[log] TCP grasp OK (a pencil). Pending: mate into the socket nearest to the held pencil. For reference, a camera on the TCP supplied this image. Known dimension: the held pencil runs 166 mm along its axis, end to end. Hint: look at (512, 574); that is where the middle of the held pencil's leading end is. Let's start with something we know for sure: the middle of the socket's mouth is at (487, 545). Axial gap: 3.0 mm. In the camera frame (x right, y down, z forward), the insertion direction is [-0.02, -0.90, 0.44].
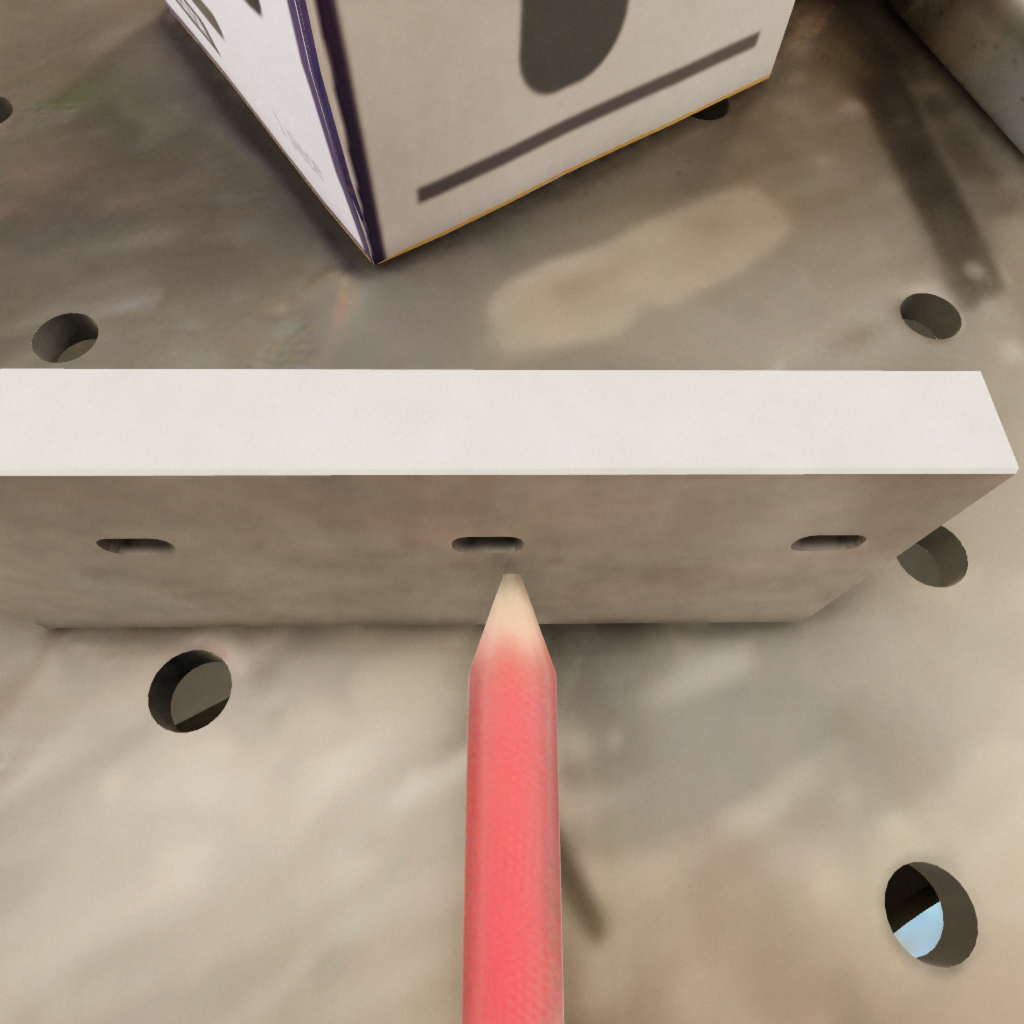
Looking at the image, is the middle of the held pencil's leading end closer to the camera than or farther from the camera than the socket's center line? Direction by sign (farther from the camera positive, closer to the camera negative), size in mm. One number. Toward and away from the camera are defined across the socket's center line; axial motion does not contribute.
4.6
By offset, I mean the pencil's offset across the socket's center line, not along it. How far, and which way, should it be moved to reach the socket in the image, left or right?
3.6 mm left
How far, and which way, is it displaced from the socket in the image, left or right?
3.6 mm right
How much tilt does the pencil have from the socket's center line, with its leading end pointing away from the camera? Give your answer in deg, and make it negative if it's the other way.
-7
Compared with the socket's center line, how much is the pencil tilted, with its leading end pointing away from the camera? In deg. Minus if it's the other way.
-7
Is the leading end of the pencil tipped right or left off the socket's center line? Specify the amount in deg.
right, 1°
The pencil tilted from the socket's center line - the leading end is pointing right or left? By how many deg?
right, 1°
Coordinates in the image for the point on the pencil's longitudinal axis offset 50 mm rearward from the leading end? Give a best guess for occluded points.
(512, 952)
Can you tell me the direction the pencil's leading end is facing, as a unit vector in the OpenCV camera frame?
[0.00, -0.94, 0.33]
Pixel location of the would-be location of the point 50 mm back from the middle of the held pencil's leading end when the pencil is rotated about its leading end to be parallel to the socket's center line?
(518, 963)
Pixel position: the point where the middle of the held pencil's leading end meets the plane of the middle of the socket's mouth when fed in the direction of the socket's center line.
(511, 556)
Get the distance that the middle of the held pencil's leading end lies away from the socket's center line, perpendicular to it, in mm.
5.9 mm
